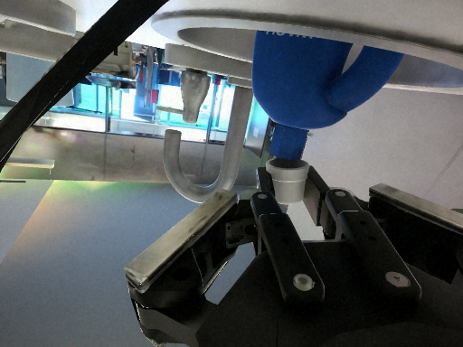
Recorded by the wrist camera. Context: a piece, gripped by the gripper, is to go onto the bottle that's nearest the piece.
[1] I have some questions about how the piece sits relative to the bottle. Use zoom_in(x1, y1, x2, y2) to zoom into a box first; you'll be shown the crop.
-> zoom_in(230, 130, 330, 230)
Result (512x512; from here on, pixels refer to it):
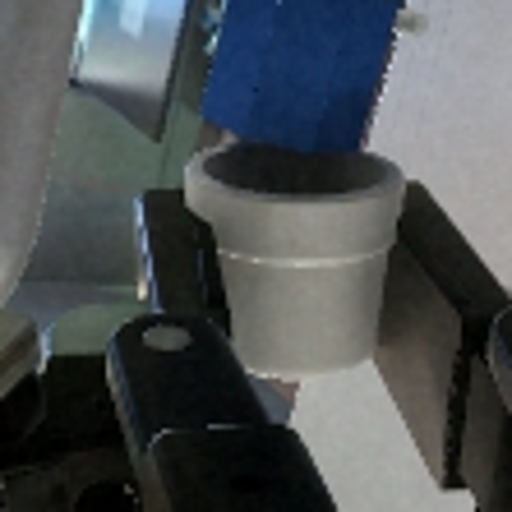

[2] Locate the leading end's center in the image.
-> [293, 167]

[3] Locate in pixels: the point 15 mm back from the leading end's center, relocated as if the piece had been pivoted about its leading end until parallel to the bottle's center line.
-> [263, 283]

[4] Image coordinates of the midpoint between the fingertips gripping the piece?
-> [275, 249]

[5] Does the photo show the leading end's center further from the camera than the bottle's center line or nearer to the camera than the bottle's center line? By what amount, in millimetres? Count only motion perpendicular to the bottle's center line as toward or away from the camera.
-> Can't tell exactly from this view: probably between 8.0 mm nearer and 3.0 mm further. I'd look again from closer, or from another side.

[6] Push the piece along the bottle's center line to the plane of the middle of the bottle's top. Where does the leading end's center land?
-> [301, 138]

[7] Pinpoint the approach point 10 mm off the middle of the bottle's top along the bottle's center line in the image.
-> [258, 203]

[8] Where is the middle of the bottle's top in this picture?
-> [278, 126]

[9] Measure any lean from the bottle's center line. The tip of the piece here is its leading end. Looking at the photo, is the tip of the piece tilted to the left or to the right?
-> To the left.

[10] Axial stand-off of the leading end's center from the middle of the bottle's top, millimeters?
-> 3.7 mm
